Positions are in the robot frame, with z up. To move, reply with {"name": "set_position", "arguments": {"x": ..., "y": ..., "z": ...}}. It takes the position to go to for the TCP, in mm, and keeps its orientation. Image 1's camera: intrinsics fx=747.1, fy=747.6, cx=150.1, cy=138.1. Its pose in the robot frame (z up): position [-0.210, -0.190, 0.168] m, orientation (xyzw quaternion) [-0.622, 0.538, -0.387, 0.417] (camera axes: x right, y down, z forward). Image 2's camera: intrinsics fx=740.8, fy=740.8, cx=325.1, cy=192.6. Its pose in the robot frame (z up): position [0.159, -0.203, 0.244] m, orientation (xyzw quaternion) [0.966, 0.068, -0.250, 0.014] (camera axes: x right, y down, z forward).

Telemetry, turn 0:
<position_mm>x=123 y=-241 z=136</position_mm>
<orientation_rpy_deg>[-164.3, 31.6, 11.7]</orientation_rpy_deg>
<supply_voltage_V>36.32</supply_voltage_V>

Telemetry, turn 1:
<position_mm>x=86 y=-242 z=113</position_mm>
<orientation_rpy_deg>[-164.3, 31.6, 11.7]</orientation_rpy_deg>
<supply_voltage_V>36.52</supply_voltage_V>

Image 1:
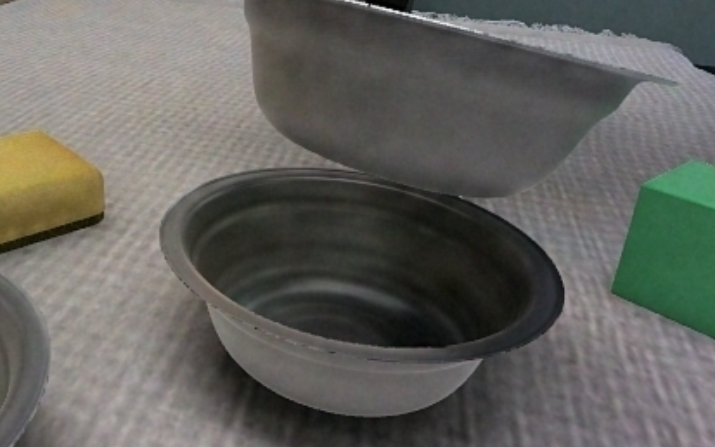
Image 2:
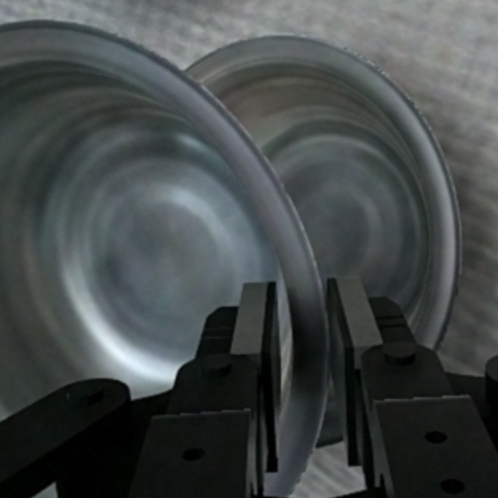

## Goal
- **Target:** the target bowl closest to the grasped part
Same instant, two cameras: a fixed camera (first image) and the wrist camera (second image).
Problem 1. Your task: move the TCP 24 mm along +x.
{"name": "set_position", "arguments": {"x": 110, "y": -242, "z": 113}}

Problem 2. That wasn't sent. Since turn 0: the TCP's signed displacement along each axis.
x=-37 y=-1 z=-23
